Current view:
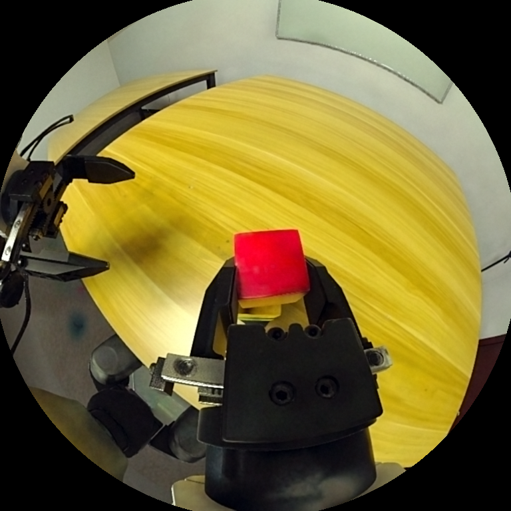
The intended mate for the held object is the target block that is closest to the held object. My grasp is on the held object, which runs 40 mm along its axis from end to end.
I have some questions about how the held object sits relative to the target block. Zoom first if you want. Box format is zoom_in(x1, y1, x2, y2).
zoom_in(180, 200, 320, 340)
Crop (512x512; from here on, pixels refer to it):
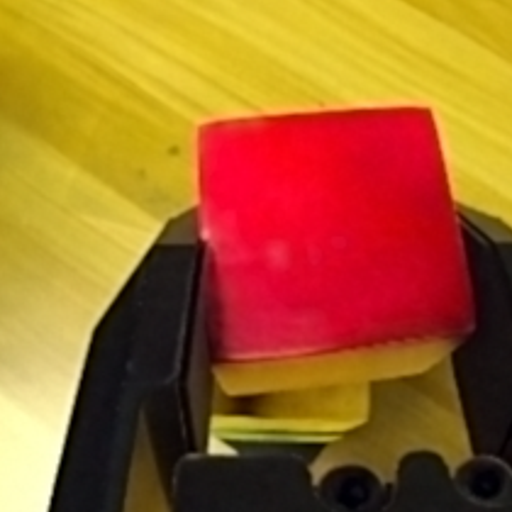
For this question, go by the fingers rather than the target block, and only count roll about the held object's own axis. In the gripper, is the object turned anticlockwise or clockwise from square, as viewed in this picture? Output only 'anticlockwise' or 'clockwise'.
anticlockwise
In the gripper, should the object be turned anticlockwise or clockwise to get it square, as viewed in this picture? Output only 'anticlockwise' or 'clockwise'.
clockwise
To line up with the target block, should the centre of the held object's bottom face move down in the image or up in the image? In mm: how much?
Down, 7.1 mm
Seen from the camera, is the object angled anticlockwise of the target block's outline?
Yes
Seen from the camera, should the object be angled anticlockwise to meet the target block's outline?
No
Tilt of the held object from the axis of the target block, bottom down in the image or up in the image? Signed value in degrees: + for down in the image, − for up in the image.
0
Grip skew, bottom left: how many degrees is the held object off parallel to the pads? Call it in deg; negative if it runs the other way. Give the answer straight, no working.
0
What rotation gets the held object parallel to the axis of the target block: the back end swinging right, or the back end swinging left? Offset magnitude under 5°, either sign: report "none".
none
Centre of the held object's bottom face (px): (315, 291)
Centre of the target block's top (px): (277, 327)
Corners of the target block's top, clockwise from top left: (187, 235), (369, 240), (373, 421), (177, 417)
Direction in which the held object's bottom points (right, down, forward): [-0.02, 0.38, 0.92]
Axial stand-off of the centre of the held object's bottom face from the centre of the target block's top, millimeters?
Can't tell exactly from nearly end-on: probably 0 to 7 mm. A look from the side would help.
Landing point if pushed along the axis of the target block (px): (314, 294)
